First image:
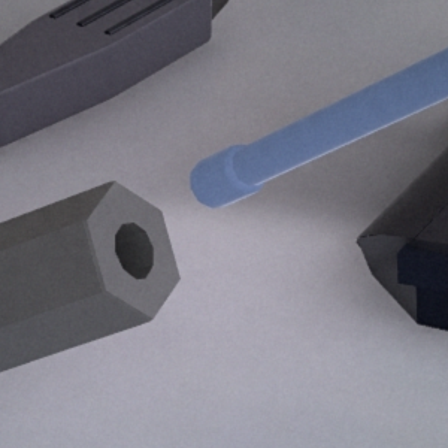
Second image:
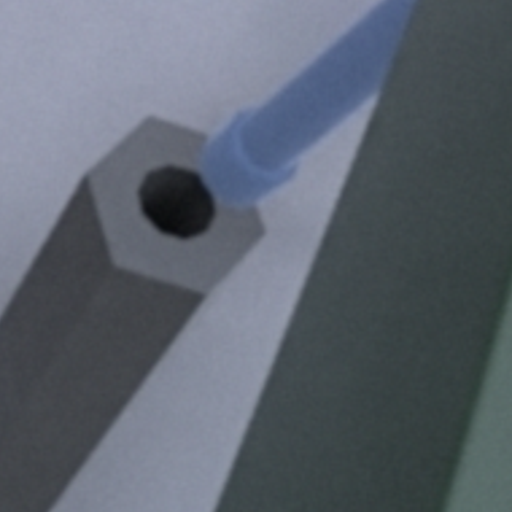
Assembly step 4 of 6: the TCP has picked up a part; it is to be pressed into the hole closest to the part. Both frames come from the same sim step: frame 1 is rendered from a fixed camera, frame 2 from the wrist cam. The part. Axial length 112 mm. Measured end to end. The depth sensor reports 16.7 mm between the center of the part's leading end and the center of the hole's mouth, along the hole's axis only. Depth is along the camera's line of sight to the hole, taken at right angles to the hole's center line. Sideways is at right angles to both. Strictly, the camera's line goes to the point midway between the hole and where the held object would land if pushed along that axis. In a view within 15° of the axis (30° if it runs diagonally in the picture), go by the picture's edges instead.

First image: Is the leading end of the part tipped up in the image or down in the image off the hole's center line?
down
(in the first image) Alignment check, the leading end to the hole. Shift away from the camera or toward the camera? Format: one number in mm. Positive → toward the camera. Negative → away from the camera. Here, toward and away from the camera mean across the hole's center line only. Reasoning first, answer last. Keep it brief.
The first image: leading end at [207, 186], hole at [134, 249]
The second image: leading end at [232, 172], hole at [176, 202]
Let g be the gap along the axis, d the offset away from the first image's camera, and s the offset downward in the first image
s ≈ -4.5 mm
In the first image it looks 11.5 mm out along the axis: 0.8 g + 0.6 d = 11.5
In the second image it looks 2.8 mm across the axis (right is positive): -1.0 d + 0.05 s = 2.8
Solving: g = 16.6 mm, d = -3.0 mm
So: -3.0
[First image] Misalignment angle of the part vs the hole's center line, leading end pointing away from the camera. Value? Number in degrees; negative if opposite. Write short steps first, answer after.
If it were straight, the part would be seen about 55° from end-on
It's seen about 48° from end-on
Its back end leans 55 - 48 = 7° toward the camera, so its leading end points away from the camera
So: 7
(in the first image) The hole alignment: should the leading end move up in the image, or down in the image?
down
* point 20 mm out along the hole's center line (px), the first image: [252, 207]
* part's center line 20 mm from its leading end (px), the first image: [313, 131]
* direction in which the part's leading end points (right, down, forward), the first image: [-0.66, 0.32, 0.68]
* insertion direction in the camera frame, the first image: [-0.77, 0.26, 0.58]
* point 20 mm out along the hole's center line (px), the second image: [244, 100]
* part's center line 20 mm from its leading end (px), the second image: [323, 95]
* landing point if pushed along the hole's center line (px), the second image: [176, 255]
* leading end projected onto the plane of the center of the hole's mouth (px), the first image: [109, 222]
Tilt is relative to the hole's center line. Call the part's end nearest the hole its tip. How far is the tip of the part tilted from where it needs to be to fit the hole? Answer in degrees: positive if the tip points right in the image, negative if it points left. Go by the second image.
-7°
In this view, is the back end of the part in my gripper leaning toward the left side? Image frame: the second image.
No
